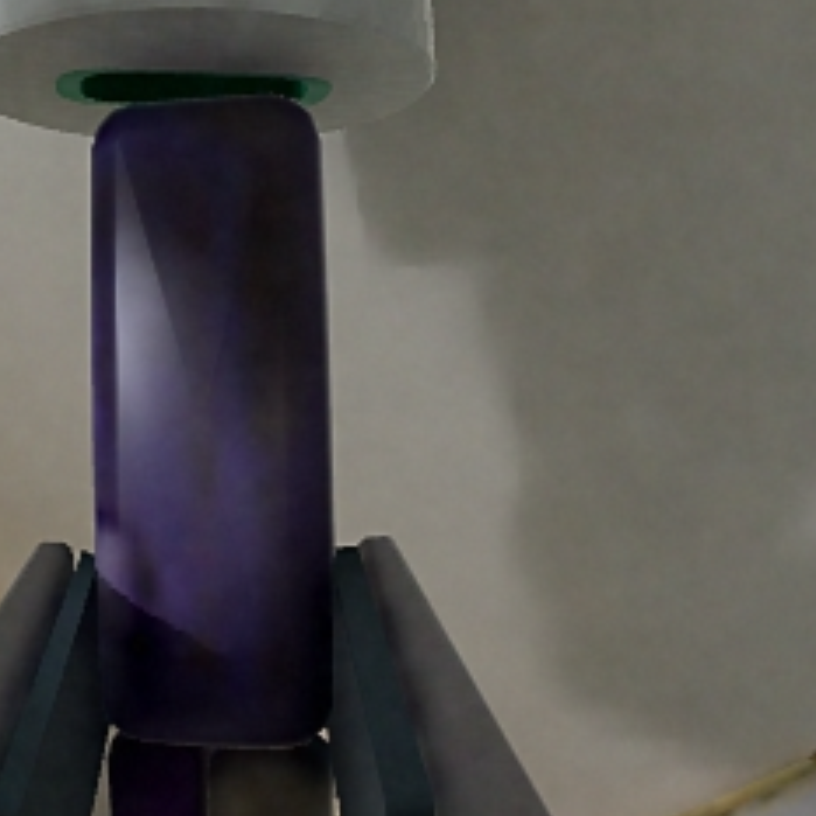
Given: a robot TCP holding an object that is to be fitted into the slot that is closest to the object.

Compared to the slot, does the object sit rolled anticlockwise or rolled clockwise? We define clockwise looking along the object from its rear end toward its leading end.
anticlockwise
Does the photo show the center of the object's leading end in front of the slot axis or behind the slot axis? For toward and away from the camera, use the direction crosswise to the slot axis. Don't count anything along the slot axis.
in front
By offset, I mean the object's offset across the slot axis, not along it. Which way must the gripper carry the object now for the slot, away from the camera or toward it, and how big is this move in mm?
Away from the camera, 3.5 mm.
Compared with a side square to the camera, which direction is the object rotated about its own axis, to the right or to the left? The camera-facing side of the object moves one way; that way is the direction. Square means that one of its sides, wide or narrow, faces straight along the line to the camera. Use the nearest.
left
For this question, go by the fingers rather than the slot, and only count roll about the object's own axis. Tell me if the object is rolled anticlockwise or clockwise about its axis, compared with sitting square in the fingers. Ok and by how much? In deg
anticlockwise, 10 degrees
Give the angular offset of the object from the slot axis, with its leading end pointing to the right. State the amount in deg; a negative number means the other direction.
-1
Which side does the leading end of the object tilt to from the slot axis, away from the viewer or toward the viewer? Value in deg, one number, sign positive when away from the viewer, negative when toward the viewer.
1
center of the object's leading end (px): [205, 102]
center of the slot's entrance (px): [193, 90]
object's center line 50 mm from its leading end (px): [215, 593]
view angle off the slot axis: 74 degrees
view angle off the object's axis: 74 degrees
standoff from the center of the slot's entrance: 2.2 mm
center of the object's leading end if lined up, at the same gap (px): [193, 110]
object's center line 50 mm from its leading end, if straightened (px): [206, 591]
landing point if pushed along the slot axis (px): [205, 81]
